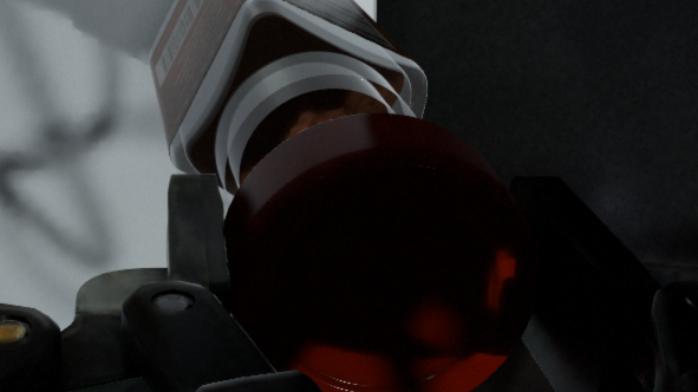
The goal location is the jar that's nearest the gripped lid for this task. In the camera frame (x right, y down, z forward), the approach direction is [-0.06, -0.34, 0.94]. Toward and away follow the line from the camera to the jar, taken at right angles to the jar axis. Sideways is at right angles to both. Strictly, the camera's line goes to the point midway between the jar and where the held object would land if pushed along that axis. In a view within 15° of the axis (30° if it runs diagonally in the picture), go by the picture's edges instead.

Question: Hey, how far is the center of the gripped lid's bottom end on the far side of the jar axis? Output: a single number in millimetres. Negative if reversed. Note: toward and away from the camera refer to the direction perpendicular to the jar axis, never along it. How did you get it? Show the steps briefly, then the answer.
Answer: Leading end at (365, 248), jar at (327, 173)
Gap along the axis ≈ 38.2 mm
Pushed straight on, it lands at (314, 156)
Its miss has a component of 21.6 px to the near side
Scale that way ≈ 4.94 px/mm
Offset = 21.6 / 4.94 = 4.4 mm
=> -4.4

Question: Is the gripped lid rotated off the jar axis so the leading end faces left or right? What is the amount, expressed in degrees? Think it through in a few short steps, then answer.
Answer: Leading end at (365, 248)
10 mm back along its center line: (378, 281)
If it were straight, that would be at (382, 279)
The difference has a component of 3.9 px left
At about 7.06 px/mm, that's 3.9 / 7.06 = 0.6 mm
Its rear end leans asin(0.6 / 10) = 3° that way, so its leading end points right
=> 3 degrees right

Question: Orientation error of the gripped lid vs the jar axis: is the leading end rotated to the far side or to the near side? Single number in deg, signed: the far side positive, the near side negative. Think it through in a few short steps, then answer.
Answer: Leading end at (365, 248)
10 mm back along its center line: (378, 281)
If it were straight, that would be at (382, 279)
The difference has a component of 0.1 px to the far side
At about 6.11 px/mm, that's 0.1 / 6.11 = 0.0 mm
Its rear end leans asin(0.0 / 10) = 0° that way
=> 0
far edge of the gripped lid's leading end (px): (424, 357)
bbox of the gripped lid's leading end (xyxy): [219, 112, 512, 372]
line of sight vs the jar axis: 26 degrees
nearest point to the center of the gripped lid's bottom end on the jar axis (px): (380, 269)
